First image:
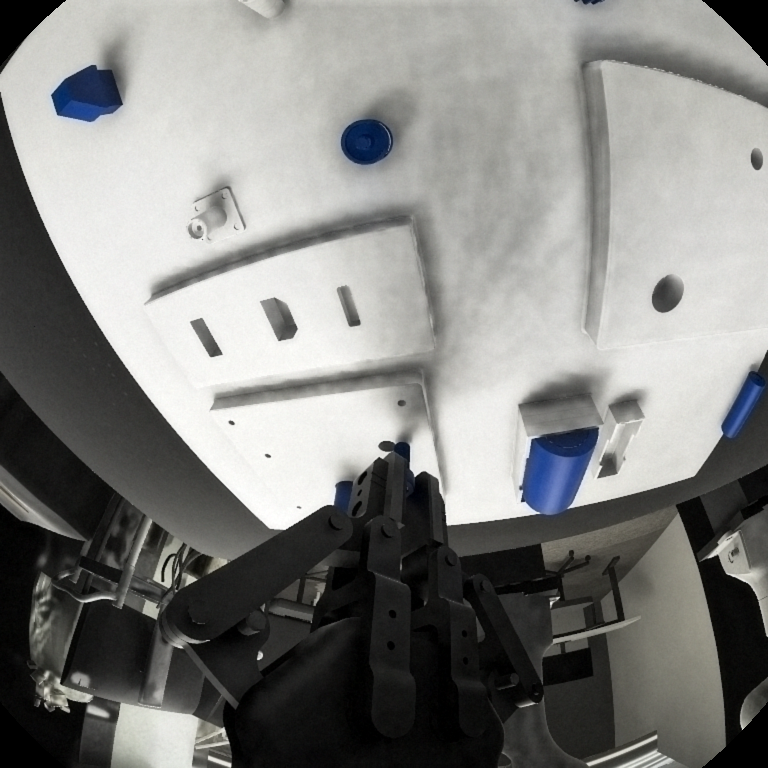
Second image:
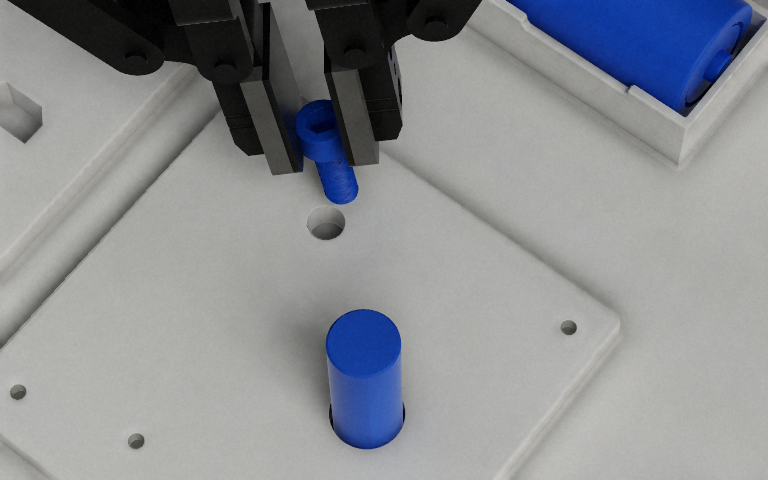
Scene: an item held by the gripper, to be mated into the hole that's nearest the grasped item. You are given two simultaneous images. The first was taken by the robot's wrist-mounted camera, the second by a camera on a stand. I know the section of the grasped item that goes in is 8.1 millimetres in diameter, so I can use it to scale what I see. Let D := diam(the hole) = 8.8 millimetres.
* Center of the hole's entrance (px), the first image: (387, 446)
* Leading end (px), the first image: (401, 447)
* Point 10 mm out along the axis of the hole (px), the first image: (386, 462)
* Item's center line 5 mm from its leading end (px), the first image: (401, 454)
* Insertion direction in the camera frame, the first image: [0.06, -0.67, 0.74]
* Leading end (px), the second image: (341, 191)
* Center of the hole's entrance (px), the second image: (326, 222)
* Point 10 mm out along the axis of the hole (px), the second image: (324, 203)
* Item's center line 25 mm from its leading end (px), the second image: (322, 128)
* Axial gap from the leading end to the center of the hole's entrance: 2.5 mm
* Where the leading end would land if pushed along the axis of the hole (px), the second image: (342, 195)
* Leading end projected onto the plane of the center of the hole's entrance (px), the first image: (402, 443)
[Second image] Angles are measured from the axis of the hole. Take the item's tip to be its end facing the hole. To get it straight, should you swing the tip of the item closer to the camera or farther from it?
farther
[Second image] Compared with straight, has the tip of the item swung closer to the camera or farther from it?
closer
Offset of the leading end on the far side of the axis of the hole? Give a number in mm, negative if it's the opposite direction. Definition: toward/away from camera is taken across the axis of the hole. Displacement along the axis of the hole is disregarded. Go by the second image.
6.7
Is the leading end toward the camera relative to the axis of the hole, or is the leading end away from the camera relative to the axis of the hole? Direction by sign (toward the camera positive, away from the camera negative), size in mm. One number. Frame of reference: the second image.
-6.7
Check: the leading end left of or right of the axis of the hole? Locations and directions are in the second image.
Right
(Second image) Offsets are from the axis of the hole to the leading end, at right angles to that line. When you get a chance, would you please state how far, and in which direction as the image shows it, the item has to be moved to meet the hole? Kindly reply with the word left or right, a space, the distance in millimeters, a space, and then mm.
left 4.3 mm
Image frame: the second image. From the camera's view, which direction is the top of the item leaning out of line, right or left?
Left
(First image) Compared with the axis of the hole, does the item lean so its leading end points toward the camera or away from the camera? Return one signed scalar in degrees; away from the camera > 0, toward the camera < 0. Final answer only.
12
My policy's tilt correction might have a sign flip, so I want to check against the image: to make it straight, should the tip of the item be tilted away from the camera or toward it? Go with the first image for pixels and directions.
The tip should be tilted toward the camera.
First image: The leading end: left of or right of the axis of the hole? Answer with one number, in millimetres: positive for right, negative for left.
7.3
